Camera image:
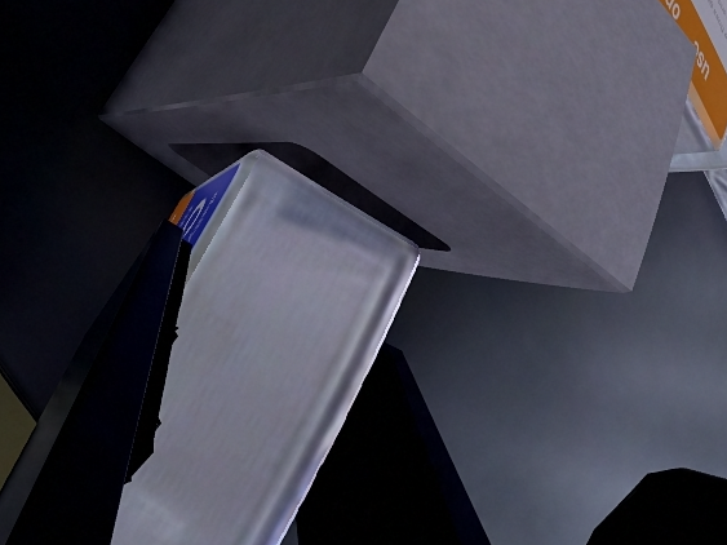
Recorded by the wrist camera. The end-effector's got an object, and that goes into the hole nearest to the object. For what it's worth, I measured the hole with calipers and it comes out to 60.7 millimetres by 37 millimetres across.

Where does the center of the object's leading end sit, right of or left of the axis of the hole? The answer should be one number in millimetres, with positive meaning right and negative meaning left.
1.4
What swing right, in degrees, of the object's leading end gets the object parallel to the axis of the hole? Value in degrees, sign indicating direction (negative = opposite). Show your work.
Leading end at (290, 211)
50 mm back along its center line: (167, 436)
If it were straight, that would be at (164, 432)
The difference has a component of 3.4 px right
At about 5.47 px/mm, that's 3.4 / 5.47 = 0.6 mm
Its tail end leans asin(0.6 / 50) = 1° that way, so its leading end points left
Answer: 1
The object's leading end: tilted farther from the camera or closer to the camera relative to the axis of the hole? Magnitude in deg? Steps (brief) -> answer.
Leading end at (290, 211)
50 mm back along its center line: (167, 436)
If it were straight, that would be at (164, 432)
The difference has a component of 2.6 px closer to the camera
At about 0.81 px/mm, that's 2.6 / 0.81 = 3.2 mm
Its tail end leans asin(3.2 / 50) = 4° that way, so its leading end points farther from the camera
Answer: Farther, 4°
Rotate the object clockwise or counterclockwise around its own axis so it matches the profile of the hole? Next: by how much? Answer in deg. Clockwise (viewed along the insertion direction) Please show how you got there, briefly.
Across its leading end, its midline runs from (219, 168) to (358, 251)
Matched to the hole, that would run from (227, 166) to (348, 251)
So it's rolled about 14° counterclockwise
Answer: Clockwise, 14°
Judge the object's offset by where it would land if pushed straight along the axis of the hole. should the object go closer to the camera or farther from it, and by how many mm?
closer to the camera, 2.7 mm
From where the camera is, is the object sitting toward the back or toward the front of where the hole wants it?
back
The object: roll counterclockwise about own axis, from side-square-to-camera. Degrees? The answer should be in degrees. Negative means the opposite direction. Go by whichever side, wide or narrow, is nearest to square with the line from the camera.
-14
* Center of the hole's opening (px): (291, 194)
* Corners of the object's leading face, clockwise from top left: (191, 186), (260, 141), (424, 240), (311, 258)
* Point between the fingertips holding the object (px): (243, 352)
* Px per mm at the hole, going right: 5.2
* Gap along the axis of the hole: 2.6 mm
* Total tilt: 4°
